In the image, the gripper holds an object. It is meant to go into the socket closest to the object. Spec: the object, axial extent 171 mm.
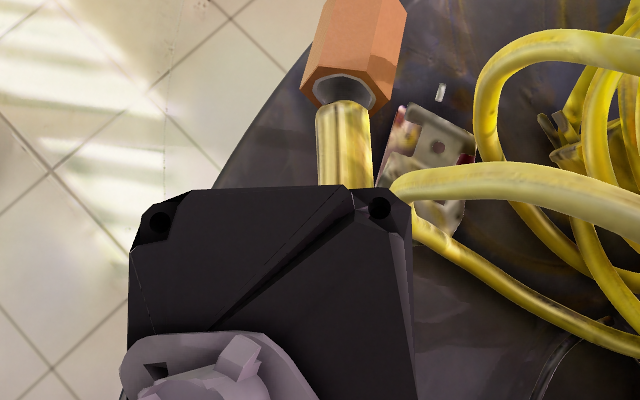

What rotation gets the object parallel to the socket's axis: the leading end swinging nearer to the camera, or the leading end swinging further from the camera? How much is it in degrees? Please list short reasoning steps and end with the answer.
If it were straight, the object would be seen about 54° from end-on
It's seen about 70° from end-on
Its back end leans 70 - 54 = 16° further from the camera, so its leading end points nearer to the camera
Final answer: Further, 16 deg
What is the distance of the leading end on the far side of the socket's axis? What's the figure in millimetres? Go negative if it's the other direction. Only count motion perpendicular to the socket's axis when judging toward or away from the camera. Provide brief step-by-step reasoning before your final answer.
Leading end at (340, 103), socket at (343, 95)
Gap along the axis ≈ 3.9 mm
Pushed straight in, it lands at (343, 94)
Its miss has a component of 0.6 px nearer to the camera
Scale that way ≈ 1.78 px/mm
Offset = 0.6 / 1.78 = 0.3 mm
Final answer: -0.3
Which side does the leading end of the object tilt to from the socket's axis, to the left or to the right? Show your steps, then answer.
Leading end at (340, 103)
20 mm back along its center line: (344, 159)
If it were straight, that would be at (329, 152)
The difference has a component of 17.0 px to the right
At about 3.02 px/mm, that's 17.0 / 3.02 = 5.6 mm
Its back end leans asin(5.6 / 20) = 16° that way, so its leading end points to the left
Final answer: Left
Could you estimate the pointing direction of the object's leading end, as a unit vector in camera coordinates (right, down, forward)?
[-0.05, -0.98, 0.18]
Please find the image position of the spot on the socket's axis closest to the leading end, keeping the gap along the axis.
(341, 104)
